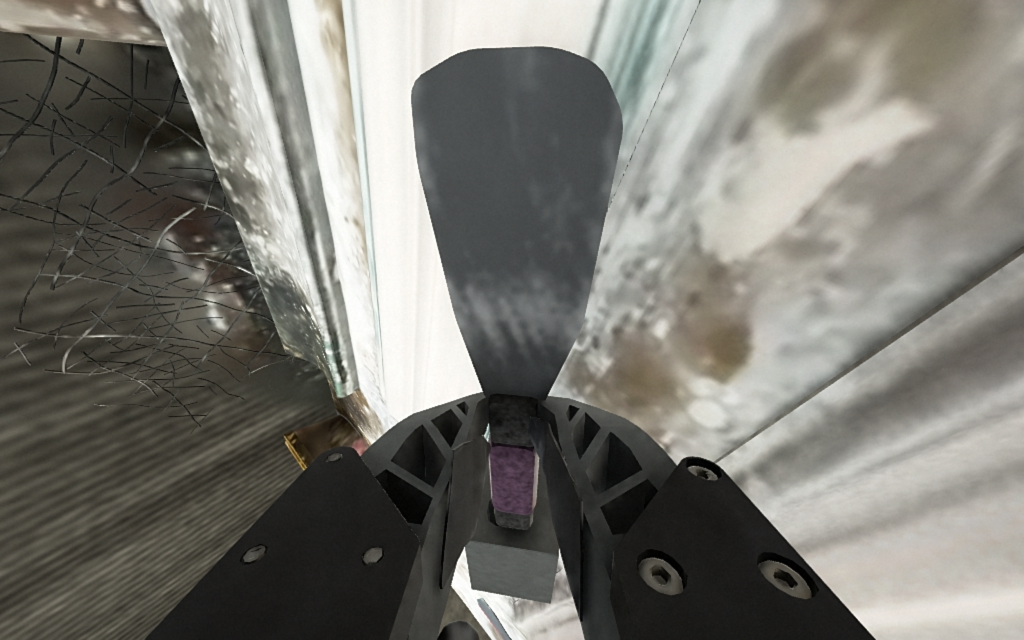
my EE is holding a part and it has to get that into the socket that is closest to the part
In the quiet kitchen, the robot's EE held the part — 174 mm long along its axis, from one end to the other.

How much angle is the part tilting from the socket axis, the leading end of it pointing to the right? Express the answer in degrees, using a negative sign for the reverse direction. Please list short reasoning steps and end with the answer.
Leading end at (514,518)
50 mm back along its center line: (514,452)
If it were straight, that would be at (514,452)
The difference has a component of 0.4 px to the left
At about 2.52 px/mm, that's 0.4 / 2.52 = 0.2 mm
Its rear end leans asin(0.2 / 50) = 0° that way
=> 0

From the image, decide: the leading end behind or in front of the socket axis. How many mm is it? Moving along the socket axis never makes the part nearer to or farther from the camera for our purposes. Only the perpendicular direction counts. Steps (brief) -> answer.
Leading end at (514,518), socket at (509,510)
Gap along the axis ≈ 1.0 mm
Pushed straight in, it lands at (514,519)
Its miss has a component of 9.4 px toward the viewer
Scale that way ≈ 2.14 px/mm
Offset = 9.4 / 2.14 = 4.4 mm
=> in front, 4.4 mm

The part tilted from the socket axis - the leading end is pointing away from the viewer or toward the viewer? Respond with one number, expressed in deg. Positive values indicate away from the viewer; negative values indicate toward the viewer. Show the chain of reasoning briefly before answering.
Leading end at (514,518)
50 mm back along its center line: (514,452)
If it were straight, that would be at (514,452)
The difference has a component of 0.1 px away from the viewer
At about 2.21 px/mm, that's 0.1 / 2.21 = 0.0 mm
Its rear end leans asin(0.0 / 50) = 0° that way
=> 0

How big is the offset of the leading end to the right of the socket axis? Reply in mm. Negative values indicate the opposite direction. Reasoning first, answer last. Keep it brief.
Leading end at (514,518), socket at (509,510)
Gap along the axis ≈ 1.0 mm
Pushed straight in, it lands at (514,519)
Its miss has a component of 4.3 px to the right
Scale that way ≈ 2.05 px/mm
Offset = 4.3 / 2.05 = 2.1 mm
=> 2.1
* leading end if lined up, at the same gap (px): (509,509)
